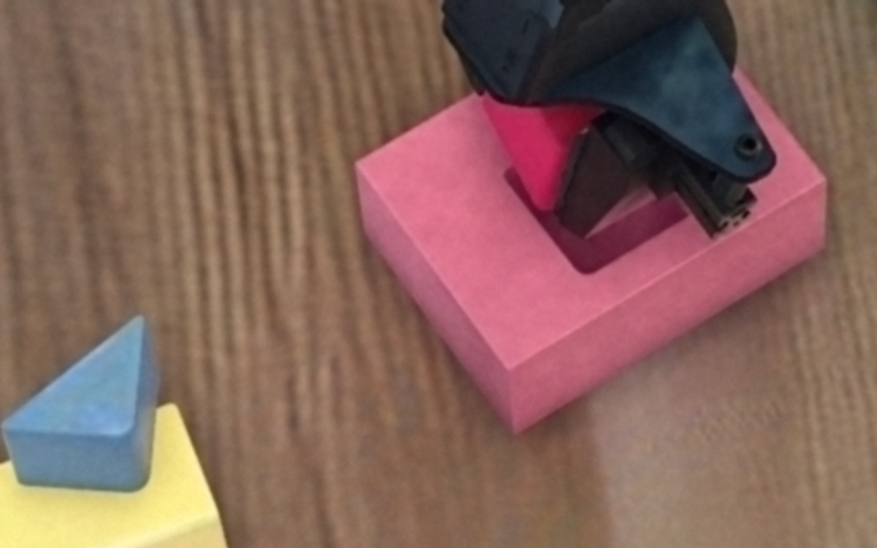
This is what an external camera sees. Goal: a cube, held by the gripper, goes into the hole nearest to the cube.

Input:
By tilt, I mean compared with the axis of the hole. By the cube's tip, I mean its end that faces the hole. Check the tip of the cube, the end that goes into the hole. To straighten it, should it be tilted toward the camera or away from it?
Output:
Toward the camera

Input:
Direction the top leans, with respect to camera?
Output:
Toward the camera.

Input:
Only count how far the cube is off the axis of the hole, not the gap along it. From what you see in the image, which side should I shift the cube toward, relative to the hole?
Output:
The right

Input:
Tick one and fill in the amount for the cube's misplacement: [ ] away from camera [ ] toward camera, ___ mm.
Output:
Away from camera, 10.9 mm

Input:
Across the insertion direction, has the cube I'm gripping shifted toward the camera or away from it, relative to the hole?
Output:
It has shifted away from the camera.

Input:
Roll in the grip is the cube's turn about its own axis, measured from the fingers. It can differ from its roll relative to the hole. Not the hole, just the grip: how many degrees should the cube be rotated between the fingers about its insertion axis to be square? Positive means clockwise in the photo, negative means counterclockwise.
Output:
-10°

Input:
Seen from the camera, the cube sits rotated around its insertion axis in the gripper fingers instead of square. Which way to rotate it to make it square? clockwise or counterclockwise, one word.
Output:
counterclockwise

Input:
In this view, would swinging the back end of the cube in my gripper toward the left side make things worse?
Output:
No

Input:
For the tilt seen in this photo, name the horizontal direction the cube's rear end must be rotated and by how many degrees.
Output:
Left, 12°

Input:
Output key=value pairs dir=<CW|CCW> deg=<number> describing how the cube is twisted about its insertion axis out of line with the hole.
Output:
dir=CW deg=7
